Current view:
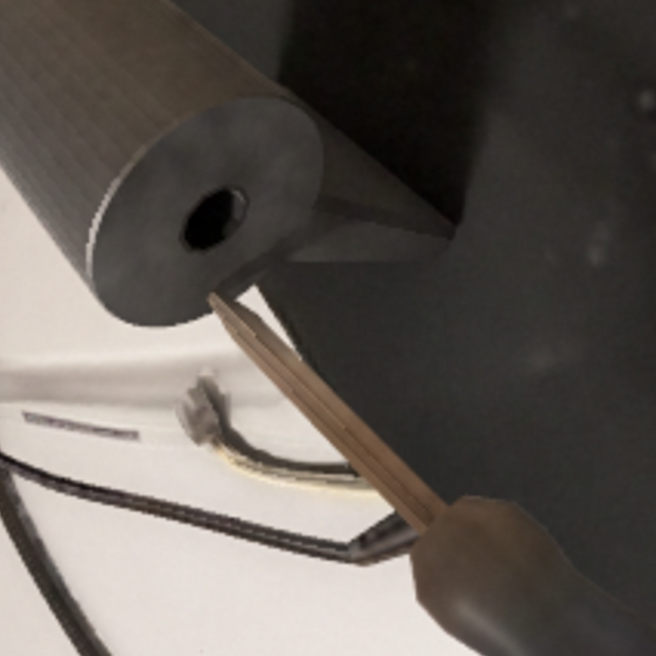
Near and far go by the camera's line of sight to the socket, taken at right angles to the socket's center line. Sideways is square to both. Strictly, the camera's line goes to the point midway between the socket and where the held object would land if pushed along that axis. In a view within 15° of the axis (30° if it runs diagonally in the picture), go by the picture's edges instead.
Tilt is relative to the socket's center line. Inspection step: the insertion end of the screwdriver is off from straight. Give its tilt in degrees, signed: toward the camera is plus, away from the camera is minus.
6°

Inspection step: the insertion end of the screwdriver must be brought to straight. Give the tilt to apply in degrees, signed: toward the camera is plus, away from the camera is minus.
-6°

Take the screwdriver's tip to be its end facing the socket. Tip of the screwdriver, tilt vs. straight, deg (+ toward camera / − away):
6°

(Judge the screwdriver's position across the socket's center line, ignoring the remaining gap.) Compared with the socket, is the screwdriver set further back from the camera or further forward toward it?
Further back

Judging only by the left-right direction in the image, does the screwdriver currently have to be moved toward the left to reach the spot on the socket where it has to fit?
No
